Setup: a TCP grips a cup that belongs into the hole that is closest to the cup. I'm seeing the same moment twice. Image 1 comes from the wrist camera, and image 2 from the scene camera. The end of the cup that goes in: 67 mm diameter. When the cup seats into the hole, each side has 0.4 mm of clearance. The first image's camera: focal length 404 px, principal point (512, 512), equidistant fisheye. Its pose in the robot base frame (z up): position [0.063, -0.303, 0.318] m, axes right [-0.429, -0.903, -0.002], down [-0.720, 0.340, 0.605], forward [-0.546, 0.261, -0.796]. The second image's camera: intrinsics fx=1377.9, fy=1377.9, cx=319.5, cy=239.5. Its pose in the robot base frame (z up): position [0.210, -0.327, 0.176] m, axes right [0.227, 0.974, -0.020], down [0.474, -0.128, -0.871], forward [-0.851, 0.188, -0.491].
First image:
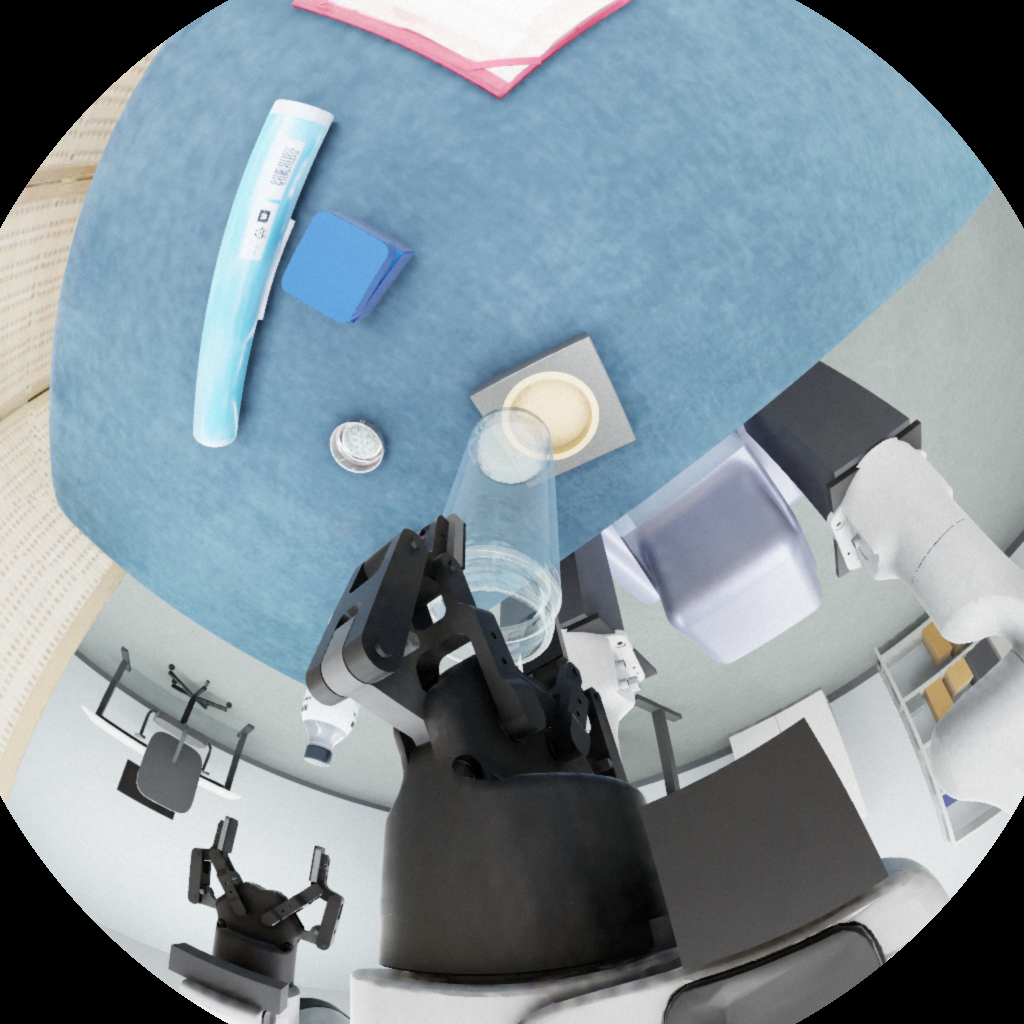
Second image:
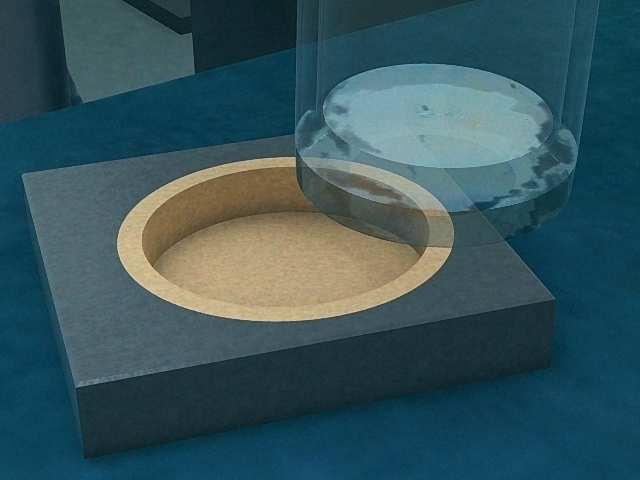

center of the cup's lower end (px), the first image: (511, 444)
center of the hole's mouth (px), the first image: (550, 418)
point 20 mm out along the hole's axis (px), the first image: (552, 428)
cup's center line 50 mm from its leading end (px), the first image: (507, 474)
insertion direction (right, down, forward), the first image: [0.00, -0.60, 0.80]
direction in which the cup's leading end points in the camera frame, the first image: [0.05, -0.57, 0.82]
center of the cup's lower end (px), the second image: (432, 175)
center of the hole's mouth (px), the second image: (285, 230)
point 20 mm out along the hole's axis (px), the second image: (283, 154)
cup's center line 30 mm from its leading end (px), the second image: (441, 62)
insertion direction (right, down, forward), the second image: [0.02, 0.87, 0.49]
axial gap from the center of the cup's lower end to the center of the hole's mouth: 7.0 mm
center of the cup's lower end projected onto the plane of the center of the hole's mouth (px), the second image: (432, 201)
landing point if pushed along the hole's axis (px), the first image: (511, 440)
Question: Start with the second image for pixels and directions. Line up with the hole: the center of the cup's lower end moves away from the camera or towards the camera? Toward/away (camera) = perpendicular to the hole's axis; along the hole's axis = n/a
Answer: towards
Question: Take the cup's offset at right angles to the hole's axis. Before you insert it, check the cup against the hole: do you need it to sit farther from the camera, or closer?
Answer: Closer
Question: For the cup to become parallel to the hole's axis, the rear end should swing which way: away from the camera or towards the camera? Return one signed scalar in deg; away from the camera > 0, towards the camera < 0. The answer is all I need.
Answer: +3
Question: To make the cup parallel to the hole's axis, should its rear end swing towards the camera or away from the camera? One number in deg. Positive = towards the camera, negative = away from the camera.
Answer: -3
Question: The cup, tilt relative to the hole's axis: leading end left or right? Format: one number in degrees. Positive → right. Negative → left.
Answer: -3
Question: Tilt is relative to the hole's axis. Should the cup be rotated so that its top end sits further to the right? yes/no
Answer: no
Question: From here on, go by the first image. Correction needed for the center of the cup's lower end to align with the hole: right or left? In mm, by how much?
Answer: right, 33.7 mm
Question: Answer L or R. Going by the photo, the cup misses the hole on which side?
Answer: L
